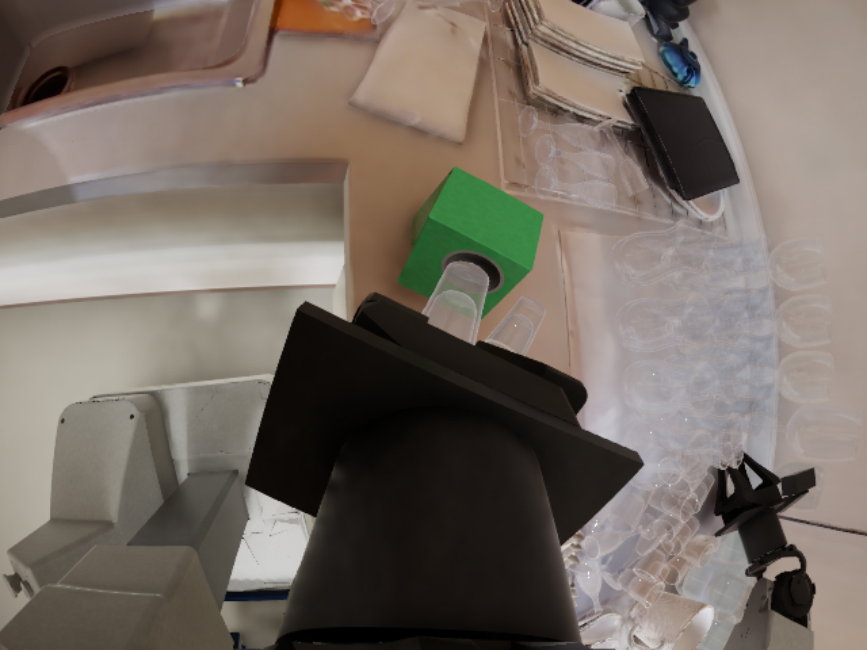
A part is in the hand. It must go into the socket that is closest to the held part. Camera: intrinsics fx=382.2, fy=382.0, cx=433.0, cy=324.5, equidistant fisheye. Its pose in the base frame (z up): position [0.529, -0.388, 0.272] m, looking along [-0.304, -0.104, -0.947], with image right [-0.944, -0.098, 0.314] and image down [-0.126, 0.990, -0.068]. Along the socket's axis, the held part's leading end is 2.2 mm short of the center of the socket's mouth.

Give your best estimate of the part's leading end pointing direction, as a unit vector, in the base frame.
[-0.34, -0.91, -0.24]
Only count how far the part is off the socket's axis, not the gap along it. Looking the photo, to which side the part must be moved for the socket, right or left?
Right
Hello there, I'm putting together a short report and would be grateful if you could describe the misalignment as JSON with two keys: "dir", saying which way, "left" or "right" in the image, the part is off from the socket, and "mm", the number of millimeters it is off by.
{"dir": "left", "mm": 2}
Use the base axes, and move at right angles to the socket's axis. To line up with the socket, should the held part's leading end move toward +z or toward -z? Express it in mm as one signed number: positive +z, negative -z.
0
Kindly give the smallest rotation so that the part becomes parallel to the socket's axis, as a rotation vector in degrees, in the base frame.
[4, -1, -1]
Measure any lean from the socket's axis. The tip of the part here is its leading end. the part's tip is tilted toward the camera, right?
yes
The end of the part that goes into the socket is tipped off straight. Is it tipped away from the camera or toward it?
toward
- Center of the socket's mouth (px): (472, 273)
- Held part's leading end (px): (468, 274)
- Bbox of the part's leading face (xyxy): [446, 259, 489, 288]
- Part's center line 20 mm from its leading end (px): (456, 304)
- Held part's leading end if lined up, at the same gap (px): (471, 276)
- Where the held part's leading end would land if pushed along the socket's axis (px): (469, 271)
